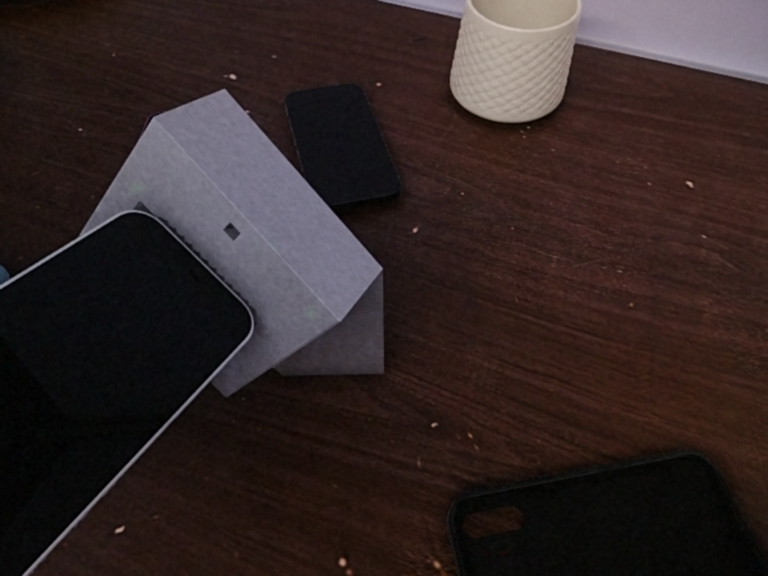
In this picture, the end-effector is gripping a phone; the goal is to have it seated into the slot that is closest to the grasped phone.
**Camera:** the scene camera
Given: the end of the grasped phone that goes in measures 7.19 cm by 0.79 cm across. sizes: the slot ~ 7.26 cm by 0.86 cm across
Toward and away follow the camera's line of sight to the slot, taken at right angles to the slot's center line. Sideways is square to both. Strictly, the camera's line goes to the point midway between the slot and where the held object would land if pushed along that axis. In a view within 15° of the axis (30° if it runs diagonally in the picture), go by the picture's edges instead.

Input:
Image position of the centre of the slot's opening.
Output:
(196, 268)

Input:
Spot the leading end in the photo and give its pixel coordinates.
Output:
(201, 266)

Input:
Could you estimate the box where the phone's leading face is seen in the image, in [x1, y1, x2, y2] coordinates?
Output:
[147, 211, 254, 317]

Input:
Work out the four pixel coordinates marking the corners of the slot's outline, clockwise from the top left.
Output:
(139, 199), (258, 325), (248, 332), (132, 210)

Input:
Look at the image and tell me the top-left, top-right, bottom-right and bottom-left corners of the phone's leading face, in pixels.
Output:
(153, 211), (254, 310), (246, 317), (147, 221)

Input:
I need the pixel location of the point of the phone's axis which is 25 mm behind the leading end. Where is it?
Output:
(160, 299)

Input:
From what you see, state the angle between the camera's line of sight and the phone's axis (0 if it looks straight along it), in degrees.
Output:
54.5°

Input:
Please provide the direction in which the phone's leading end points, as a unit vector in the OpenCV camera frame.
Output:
[0.41, -0.55, 0.72]

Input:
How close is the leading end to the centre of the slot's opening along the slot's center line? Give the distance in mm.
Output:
3.0 mm

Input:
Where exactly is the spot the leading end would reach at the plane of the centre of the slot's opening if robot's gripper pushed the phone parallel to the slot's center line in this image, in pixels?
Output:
(205, 263)

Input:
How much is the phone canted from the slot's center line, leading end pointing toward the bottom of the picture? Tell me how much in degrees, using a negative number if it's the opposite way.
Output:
-1.6

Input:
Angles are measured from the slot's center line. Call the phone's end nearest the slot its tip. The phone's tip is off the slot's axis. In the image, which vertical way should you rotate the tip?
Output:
Down

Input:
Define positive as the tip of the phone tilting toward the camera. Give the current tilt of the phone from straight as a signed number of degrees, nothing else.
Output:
3.3

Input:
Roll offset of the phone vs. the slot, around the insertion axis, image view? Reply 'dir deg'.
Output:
ccw 1.9

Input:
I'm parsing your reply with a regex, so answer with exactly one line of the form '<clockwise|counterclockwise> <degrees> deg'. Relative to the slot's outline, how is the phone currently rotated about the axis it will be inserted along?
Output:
counterclockwise 1.9 deg

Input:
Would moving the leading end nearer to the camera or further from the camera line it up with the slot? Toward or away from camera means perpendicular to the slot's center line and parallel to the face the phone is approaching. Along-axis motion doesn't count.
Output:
Further

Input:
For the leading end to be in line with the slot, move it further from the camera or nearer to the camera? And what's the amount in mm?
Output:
Further, 7.4 mm
